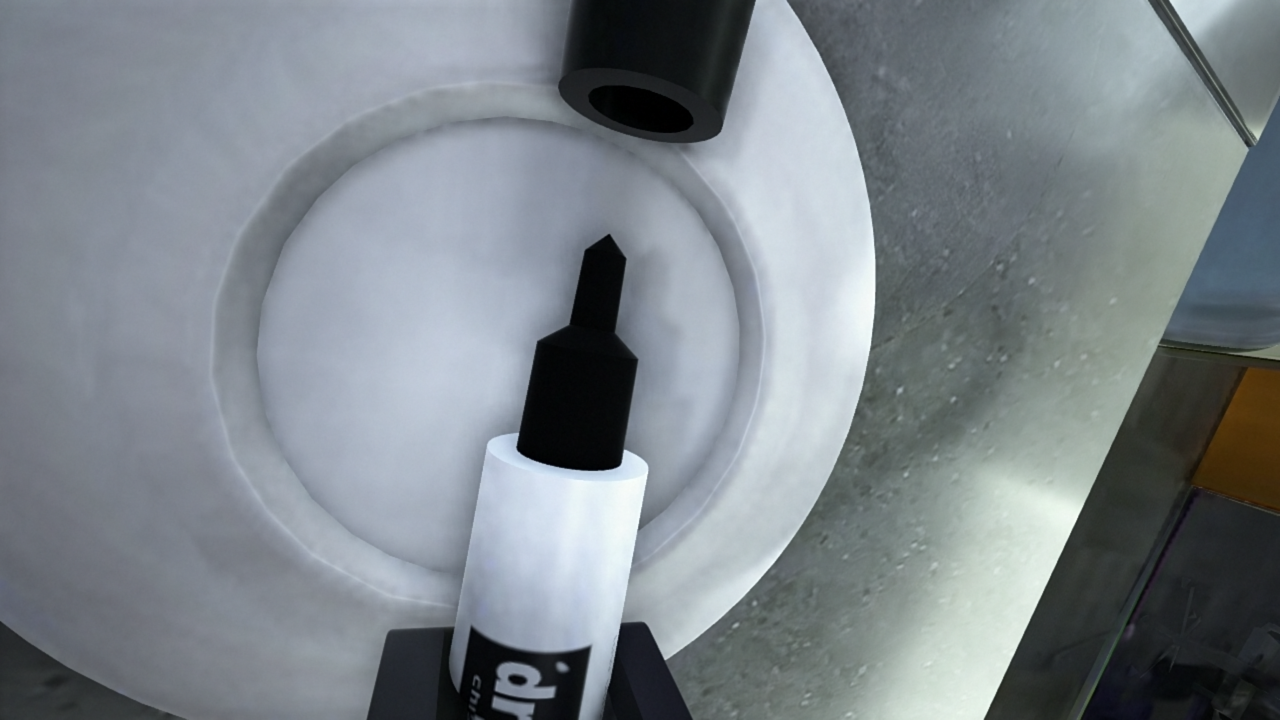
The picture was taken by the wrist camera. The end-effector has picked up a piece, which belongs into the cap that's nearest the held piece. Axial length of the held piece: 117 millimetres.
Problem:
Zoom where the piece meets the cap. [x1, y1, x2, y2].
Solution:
[210, 0, 830, 620]
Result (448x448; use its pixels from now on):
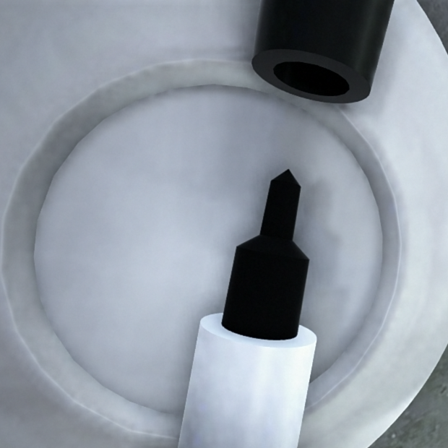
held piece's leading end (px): [288, 168]
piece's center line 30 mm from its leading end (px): [248, 394]
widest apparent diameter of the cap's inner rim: 78 px
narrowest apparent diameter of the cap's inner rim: 29 px
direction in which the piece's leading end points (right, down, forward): [0.18, -0.98, -0.04]
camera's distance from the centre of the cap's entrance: 5.2 cm
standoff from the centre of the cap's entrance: 12.5 mm
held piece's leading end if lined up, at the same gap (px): [292, 172]
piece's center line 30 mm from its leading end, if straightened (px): [246, 381]
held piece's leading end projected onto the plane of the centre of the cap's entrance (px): [308, 66]

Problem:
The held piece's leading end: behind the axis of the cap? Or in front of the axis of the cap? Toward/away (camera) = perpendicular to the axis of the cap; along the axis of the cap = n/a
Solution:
in front

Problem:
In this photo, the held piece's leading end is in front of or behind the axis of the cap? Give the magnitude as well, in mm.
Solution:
in front, 4.3 mm

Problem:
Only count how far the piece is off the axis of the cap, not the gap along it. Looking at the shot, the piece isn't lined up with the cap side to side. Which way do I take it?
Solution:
Right

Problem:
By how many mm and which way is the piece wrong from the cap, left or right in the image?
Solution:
0.7 mm left

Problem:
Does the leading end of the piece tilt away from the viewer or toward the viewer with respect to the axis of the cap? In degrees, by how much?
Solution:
away, 6°

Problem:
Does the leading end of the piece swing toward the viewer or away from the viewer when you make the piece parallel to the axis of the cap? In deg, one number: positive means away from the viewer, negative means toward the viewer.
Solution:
-6

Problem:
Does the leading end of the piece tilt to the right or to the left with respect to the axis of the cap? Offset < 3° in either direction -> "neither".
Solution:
neither
